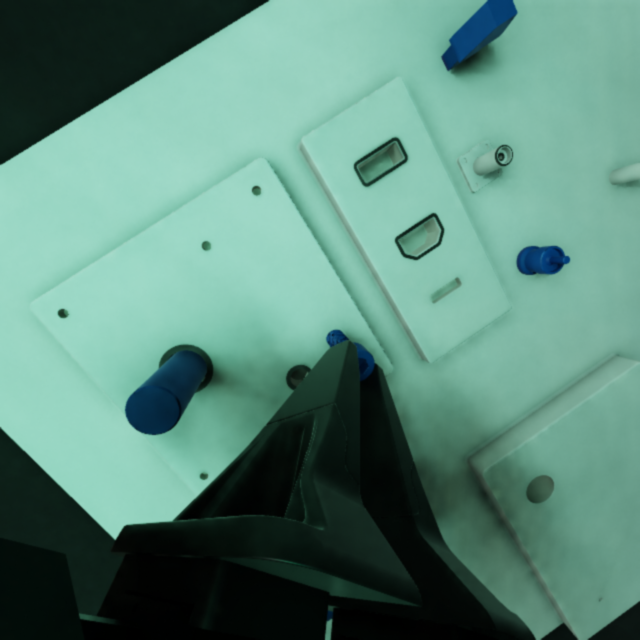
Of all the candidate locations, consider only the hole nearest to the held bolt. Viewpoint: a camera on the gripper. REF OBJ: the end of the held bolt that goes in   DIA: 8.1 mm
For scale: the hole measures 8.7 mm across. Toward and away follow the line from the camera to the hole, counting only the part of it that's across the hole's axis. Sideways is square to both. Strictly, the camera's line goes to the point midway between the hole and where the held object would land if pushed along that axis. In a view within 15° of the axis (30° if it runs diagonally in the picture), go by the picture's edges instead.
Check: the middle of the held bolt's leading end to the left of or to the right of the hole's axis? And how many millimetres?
Right, 22.1 mm
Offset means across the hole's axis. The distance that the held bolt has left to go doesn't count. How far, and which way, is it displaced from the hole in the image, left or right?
22.1 mm right
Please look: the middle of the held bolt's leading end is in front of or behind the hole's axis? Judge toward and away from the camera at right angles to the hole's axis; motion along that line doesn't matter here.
In front
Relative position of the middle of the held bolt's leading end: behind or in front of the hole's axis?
In front
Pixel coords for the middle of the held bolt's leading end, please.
(334, 337)
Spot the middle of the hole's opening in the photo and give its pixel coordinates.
(300, 378)
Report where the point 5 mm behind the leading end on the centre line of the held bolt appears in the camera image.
(338, 341)
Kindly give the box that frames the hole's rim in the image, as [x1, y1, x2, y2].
[290, 369, 309, 387]
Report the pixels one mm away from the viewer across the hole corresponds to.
2.1
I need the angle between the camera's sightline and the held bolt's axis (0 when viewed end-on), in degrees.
28°
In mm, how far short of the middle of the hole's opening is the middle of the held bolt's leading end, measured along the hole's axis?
4.3 mm
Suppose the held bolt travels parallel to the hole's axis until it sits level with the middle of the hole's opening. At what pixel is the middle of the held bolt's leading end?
(332, 335)
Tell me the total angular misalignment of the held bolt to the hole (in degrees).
11°
